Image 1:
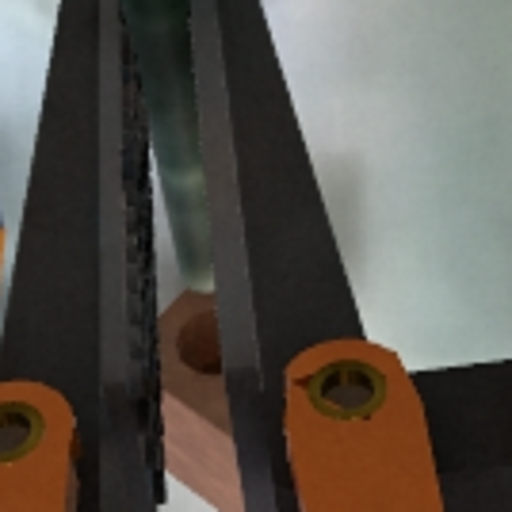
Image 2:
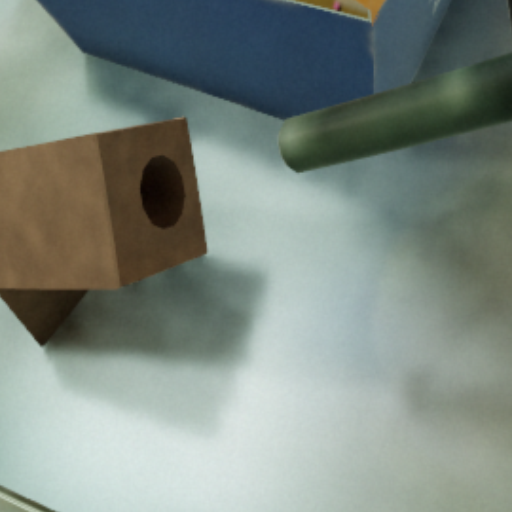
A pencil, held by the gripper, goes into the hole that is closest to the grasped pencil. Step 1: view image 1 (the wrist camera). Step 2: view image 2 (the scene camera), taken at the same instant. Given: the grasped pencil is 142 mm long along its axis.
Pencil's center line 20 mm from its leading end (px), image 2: (407, 116)
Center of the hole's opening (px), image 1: (214, 342)
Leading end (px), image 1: (206, 272)
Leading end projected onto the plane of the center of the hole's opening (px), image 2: (140, 170)
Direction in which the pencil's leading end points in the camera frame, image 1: [0.08, 0.59, 0.81]
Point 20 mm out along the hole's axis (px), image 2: (258, 179)
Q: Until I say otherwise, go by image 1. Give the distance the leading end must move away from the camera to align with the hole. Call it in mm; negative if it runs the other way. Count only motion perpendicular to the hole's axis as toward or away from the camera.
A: +7
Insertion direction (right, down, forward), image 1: [0.06, 0.64, 0.76]
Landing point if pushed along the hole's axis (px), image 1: (220, 377)
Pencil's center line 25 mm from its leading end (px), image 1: (189, 174)
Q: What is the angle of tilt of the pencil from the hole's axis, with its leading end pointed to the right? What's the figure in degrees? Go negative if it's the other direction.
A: +1
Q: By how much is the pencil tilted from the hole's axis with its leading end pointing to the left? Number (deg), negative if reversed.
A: -1
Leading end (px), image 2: (289, 146)
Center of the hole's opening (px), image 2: (163, 192)
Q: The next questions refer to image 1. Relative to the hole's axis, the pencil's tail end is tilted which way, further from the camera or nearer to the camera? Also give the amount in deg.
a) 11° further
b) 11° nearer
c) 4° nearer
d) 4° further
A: c
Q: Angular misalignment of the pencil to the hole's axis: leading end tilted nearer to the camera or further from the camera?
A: Further
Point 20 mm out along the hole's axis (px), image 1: (205, 272)
